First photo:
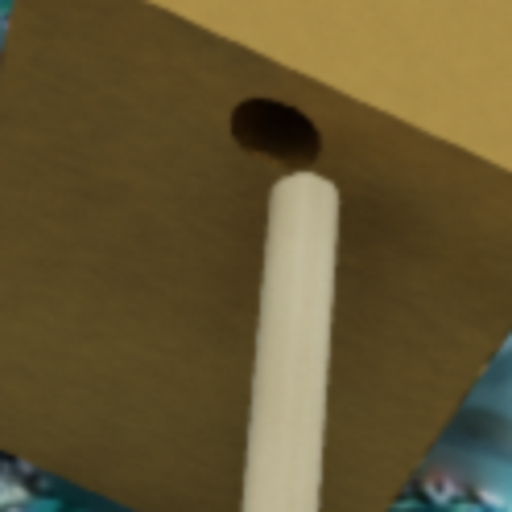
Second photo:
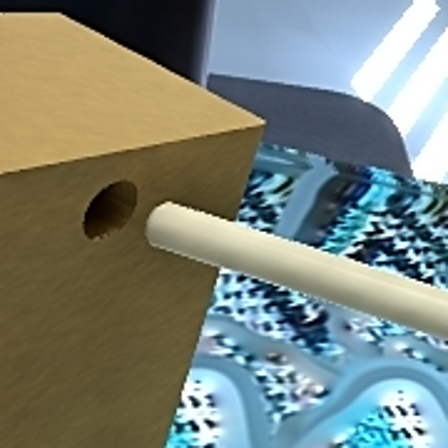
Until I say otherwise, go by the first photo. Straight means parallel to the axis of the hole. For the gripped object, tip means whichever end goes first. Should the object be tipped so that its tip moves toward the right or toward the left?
Its tip should move toward the right.
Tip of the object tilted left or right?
Left
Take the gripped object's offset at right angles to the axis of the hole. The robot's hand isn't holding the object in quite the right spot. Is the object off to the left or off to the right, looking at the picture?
It's off to the right.
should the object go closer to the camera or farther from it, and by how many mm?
closer to the camera, 1.2 mm
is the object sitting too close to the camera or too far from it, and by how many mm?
too far from the camera, 1.2 mm
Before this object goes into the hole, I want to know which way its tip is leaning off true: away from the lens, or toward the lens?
Away from the lens
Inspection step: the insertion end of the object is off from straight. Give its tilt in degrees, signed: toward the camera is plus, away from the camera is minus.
-4°
